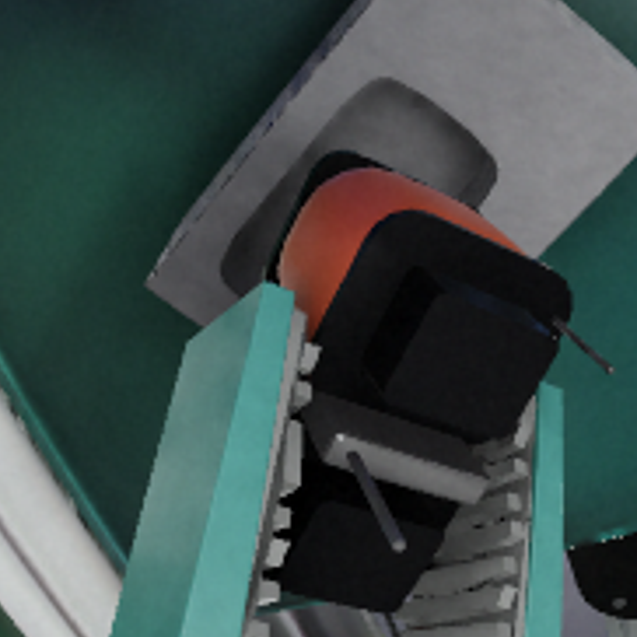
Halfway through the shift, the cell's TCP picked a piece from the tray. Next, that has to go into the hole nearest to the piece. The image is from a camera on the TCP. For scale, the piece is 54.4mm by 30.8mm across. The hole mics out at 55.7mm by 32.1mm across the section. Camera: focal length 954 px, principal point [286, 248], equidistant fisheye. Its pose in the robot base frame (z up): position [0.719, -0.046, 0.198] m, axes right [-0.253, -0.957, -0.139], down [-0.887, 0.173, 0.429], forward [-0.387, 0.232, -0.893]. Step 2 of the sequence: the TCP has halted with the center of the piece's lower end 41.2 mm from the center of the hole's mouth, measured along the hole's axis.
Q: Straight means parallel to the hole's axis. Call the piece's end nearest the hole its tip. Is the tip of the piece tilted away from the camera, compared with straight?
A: Yes
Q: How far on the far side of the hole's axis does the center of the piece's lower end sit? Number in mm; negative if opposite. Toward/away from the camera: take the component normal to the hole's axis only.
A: 0
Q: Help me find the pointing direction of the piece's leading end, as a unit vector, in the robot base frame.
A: [0.00, 0.36, -0.93]
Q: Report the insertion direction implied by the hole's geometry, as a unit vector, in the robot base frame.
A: [0.00, 0.00, -1.00]
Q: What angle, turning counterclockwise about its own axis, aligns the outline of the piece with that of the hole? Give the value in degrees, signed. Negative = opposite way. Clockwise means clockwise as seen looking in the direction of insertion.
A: -10
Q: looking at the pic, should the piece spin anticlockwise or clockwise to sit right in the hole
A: clockwise
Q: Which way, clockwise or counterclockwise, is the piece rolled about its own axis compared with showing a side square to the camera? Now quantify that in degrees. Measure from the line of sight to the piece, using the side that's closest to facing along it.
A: 35° counterclockwise
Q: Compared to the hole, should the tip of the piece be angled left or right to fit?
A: Right.
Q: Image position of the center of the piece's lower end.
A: [332, 334]
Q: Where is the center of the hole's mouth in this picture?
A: [354, 223]
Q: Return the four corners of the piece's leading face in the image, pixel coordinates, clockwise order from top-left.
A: [326, 138], [493, 214], [337, 497], [173, 449]
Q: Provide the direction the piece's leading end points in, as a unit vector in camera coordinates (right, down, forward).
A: [-0.21, -0.34, 0.92]
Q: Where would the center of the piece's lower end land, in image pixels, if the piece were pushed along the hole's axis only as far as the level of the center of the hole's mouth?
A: [353, 222]
